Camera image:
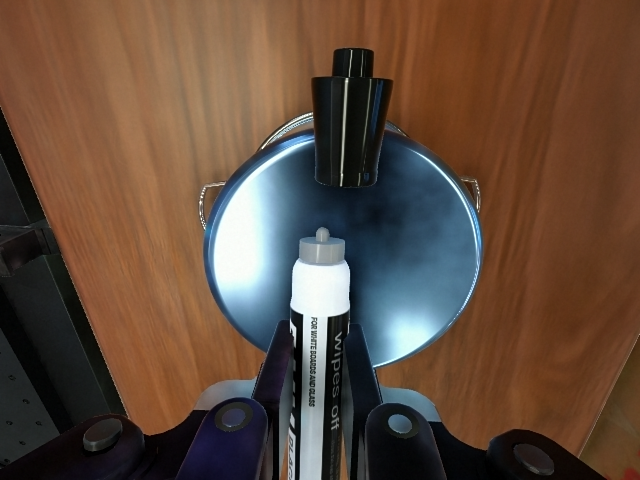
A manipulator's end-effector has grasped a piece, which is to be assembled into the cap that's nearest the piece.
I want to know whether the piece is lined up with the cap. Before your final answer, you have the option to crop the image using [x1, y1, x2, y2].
[210, 130, 460, 380]
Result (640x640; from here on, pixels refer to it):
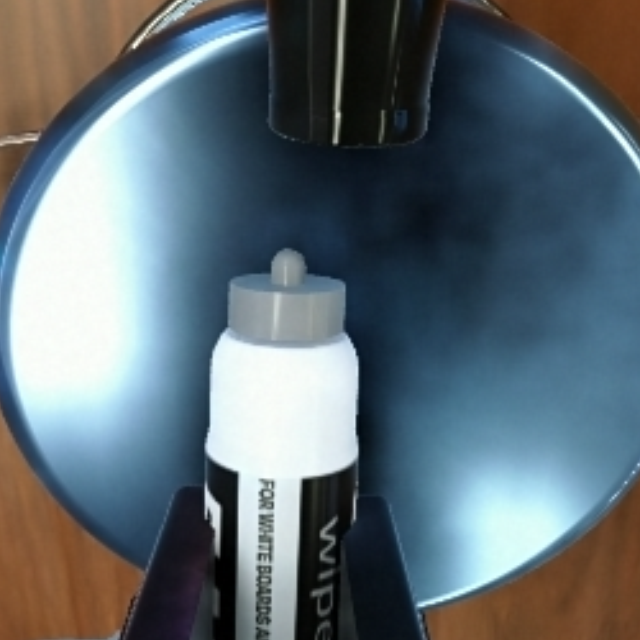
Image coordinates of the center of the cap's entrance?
(346, 127)
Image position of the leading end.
(289, 249)
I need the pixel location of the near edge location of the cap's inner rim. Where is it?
(348, 146)
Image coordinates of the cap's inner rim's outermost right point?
(418, 131)
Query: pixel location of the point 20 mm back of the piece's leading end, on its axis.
(283, 422)
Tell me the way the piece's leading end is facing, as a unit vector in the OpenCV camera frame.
[0.03, -0.98, -0.17]
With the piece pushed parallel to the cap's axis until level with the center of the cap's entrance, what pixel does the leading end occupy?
(294, 119)
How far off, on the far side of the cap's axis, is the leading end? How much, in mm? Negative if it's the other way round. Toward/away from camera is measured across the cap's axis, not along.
2.8
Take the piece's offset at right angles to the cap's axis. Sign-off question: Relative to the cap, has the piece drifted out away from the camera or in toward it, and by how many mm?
Out away from the camera, 2.8 mm
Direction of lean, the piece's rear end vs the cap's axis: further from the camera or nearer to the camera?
Nearer
